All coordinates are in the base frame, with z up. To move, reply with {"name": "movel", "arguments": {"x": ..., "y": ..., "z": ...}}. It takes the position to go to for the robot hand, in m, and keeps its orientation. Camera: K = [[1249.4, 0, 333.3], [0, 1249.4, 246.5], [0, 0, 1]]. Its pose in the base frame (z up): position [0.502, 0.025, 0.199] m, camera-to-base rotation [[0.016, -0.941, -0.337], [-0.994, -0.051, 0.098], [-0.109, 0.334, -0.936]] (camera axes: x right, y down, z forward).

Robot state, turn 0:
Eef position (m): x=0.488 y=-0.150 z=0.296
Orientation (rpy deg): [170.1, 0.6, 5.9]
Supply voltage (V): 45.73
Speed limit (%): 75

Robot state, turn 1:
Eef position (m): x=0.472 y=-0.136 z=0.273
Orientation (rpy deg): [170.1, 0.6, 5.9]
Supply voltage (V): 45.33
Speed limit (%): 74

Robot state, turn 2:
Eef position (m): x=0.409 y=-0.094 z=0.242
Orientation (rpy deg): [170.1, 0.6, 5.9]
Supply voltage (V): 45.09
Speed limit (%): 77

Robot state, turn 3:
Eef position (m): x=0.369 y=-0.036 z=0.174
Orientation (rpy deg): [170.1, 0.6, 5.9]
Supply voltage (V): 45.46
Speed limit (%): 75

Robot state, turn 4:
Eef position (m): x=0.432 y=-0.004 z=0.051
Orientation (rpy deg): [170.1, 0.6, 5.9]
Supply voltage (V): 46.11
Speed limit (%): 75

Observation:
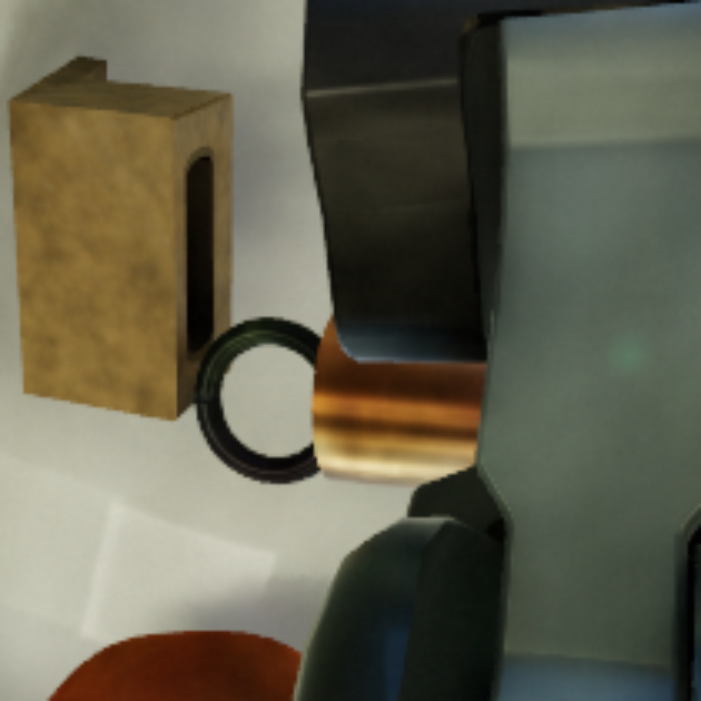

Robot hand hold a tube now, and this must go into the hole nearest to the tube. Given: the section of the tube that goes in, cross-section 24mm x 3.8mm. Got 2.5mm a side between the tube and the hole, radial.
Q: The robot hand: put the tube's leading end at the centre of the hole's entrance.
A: {"name": "movel", "arguments": {"x": 0.452, "y": -0.004, "z": 0.046}}
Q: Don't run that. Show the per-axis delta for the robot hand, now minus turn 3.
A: x=0.063 y=0.032 z=-0.123
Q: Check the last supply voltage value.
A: 46.11 V
